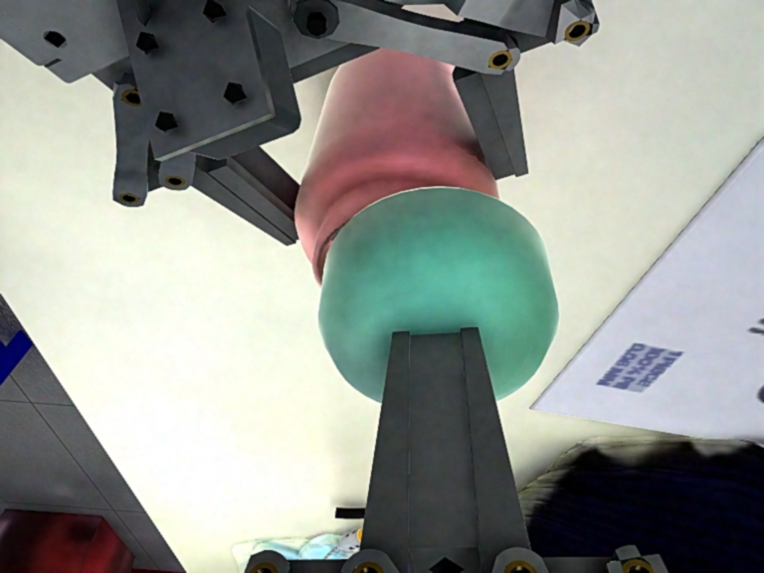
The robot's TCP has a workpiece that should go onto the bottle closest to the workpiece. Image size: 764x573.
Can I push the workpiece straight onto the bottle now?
Not yet. Swing the workpiece's tail end 4° away from the camera, pivoting on its leading end. Shift the workpiece 13.8 mm left and 3.0 mm away from the camera. Then push it straight on.
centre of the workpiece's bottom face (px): [434, 274]
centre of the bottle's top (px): [393, 272]
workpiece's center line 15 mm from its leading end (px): [435, 305]
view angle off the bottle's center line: 44°
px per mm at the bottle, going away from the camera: 2.1
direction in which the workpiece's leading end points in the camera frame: [0.05, -0.67, 0.74]
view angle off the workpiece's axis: 41°
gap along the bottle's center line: 3.9 mm
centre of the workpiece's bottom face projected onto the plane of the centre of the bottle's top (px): [434, 266]
